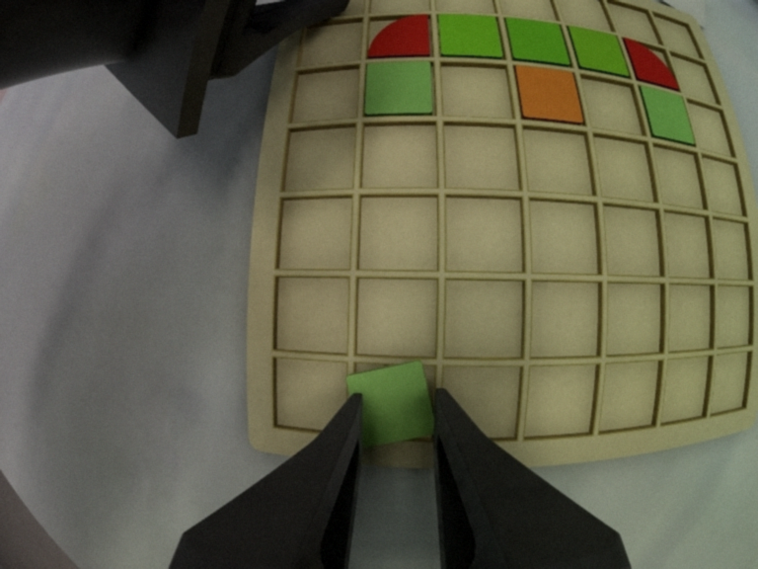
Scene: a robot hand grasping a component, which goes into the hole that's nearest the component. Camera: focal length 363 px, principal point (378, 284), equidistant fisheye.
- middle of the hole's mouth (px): (393, 403)
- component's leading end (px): (392, 402)
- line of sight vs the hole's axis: 15°
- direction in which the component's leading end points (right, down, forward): [0.11, 0.09, 0.99]
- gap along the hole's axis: 0.0009 m
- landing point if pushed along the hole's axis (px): (392, 402)
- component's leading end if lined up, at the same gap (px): (393, 403)

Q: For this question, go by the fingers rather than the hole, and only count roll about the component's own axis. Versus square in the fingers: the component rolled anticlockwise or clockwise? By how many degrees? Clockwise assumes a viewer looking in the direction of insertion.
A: anticlockwise, 14°

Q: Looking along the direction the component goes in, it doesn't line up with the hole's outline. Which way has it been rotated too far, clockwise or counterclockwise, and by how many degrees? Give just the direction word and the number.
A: counterclockwise 15

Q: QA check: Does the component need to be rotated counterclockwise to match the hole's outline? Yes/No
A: No

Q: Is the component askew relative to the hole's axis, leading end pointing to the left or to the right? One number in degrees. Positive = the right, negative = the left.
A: 0
